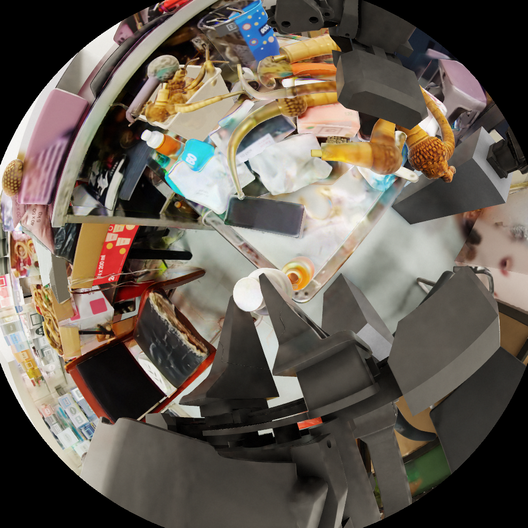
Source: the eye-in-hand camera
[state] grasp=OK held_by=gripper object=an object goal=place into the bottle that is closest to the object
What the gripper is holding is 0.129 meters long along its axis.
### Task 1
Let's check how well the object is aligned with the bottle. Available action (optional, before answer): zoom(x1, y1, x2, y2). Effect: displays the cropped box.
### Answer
zoom(270, 240, 370, 340)
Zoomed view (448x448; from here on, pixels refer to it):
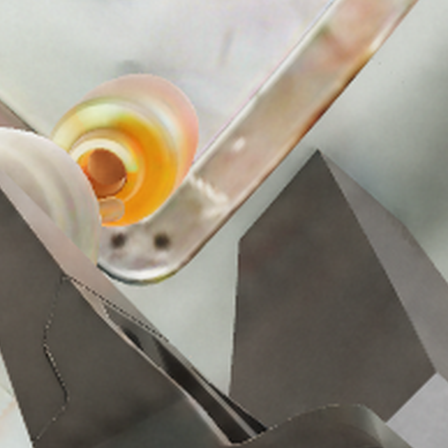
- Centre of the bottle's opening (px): (99, 173)
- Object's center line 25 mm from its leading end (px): (89, 212)
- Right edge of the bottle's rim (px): (125, 174)
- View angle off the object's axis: 14.3°
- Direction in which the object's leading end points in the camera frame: [0.40, 0.07, 0.91]
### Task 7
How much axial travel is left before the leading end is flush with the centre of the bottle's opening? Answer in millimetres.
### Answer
Unclear from nearly end-on: roughly 0 to 19 mm. A look from the side would help.
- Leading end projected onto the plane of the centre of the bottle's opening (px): (116, 205)
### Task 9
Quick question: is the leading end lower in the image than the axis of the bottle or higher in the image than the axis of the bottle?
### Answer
Lower
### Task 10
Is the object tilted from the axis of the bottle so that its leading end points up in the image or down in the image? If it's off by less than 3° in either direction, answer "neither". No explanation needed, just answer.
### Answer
Down
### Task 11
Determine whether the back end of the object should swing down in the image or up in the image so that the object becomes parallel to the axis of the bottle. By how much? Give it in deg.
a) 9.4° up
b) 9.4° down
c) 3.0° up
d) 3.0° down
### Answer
b
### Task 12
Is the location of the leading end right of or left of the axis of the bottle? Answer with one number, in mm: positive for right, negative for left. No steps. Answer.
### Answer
5.0
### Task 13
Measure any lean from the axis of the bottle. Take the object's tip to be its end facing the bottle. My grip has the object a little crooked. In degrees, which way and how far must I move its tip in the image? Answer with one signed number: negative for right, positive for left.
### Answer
5.9°
